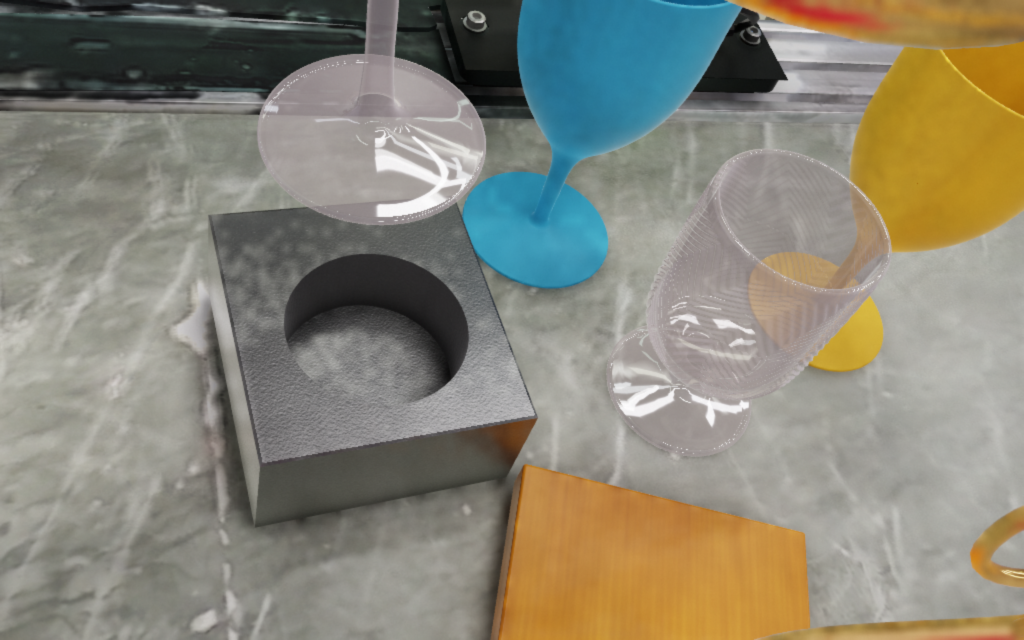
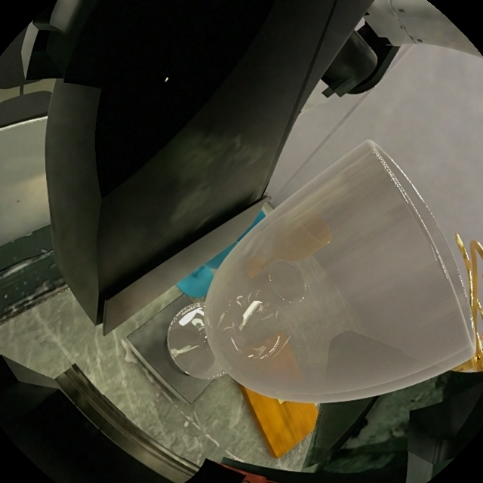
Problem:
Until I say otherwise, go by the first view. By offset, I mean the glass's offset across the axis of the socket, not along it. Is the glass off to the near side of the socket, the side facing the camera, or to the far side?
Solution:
far
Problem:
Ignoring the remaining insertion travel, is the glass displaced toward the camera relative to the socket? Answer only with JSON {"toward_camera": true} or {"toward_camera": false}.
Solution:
{"toward_camera": false}
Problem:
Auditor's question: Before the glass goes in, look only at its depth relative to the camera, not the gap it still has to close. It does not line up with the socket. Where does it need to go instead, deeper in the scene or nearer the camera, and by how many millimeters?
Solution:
Nearer the camera, 2 mm
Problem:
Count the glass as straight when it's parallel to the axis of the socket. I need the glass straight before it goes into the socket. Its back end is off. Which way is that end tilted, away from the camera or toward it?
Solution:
Toward the camera.
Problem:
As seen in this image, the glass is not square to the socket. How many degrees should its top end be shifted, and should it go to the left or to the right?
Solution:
4 degrees, to the right
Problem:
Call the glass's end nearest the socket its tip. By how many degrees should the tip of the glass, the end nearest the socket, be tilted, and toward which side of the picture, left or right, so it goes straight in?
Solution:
4° to the left
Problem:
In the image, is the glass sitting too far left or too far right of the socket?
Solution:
Left
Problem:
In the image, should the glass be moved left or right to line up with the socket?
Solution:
Right
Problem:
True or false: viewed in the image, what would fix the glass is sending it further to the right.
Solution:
True
